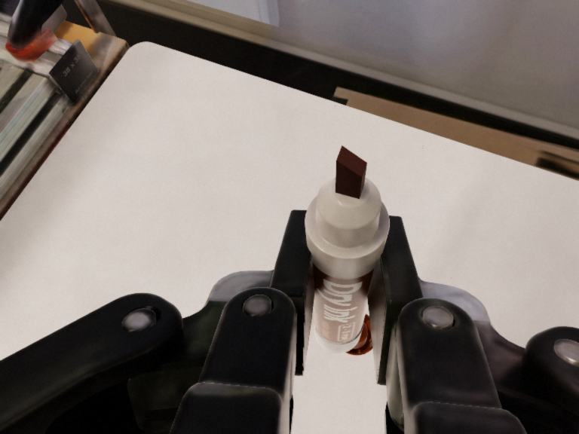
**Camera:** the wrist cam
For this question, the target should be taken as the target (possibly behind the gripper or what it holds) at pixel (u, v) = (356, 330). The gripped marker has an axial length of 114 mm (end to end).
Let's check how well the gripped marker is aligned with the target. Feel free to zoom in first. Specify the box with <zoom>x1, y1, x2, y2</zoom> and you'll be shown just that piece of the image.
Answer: <zoom>280, 280, 390, 390</zoom>
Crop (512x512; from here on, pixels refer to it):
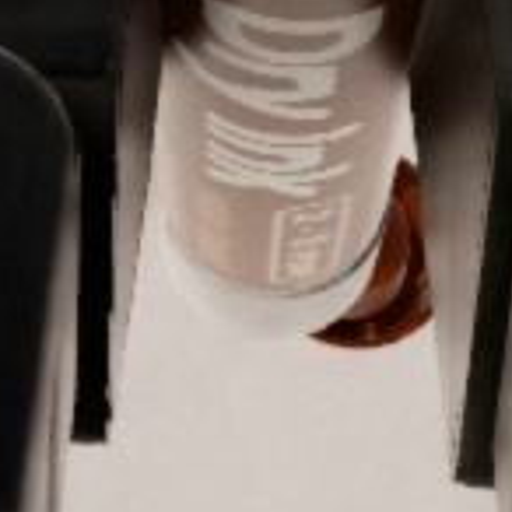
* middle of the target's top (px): x=357, y=233
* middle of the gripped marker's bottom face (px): x=268, y=230
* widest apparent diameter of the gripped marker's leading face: 222 px
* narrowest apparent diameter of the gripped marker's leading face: 214 px
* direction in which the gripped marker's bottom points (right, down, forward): [0.07, 0.46, 0.88]
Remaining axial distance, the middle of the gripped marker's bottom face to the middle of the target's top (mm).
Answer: Can't tell exactly when looking along the axis: roughly 0 to 17 mm. A look from the side would help.
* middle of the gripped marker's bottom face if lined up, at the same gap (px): x=363, y=217
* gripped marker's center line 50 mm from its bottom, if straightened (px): x=287, y=96
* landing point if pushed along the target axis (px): x=266, y=244
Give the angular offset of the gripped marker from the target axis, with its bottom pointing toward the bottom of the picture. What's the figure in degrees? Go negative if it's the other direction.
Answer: 4
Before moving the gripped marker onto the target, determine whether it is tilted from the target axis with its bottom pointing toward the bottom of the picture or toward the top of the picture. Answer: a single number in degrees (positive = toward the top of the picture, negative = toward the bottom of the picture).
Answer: -4
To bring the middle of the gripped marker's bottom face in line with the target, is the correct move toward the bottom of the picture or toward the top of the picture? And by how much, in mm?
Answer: up, 0.9 mm
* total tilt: 4 deg
